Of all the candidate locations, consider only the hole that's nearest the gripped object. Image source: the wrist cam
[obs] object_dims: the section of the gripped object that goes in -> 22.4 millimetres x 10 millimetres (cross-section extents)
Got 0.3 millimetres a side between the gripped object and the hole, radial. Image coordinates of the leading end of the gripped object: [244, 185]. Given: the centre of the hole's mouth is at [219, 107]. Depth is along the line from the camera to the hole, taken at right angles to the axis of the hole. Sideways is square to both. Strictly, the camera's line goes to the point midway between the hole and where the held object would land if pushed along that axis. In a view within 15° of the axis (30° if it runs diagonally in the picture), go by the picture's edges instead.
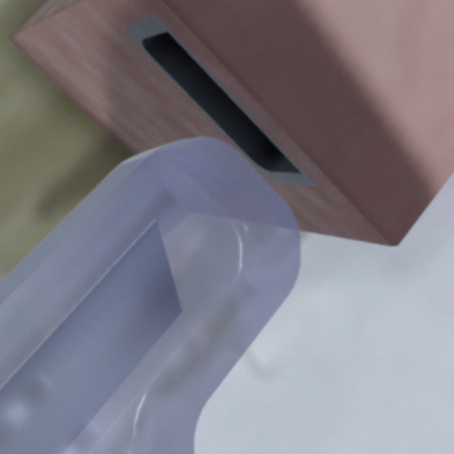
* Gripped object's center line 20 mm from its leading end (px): [132, 314]
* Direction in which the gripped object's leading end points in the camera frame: [0.53, -0.68, 0.50]
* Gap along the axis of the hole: 6.6 mm
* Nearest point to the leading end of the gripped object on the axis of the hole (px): [184, 147]
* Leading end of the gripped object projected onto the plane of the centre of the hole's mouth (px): [279, 143]
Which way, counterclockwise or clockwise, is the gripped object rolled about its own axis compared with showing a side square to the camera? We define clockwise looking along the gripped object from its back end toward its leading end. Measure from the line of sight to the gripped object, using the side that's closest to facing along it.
Clockwise
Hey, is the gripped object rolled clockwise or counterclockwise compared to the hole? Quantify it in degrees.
1 degree counterclockwise
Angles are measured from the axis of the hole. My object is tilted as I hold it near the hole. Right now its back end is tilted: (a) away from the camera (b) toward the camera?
b
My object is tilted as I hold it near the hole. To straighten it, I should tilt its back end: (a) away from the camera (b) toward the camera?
a
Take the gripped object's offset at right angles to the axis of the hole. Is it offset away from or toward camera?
Toward
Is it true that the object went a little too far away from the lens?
No
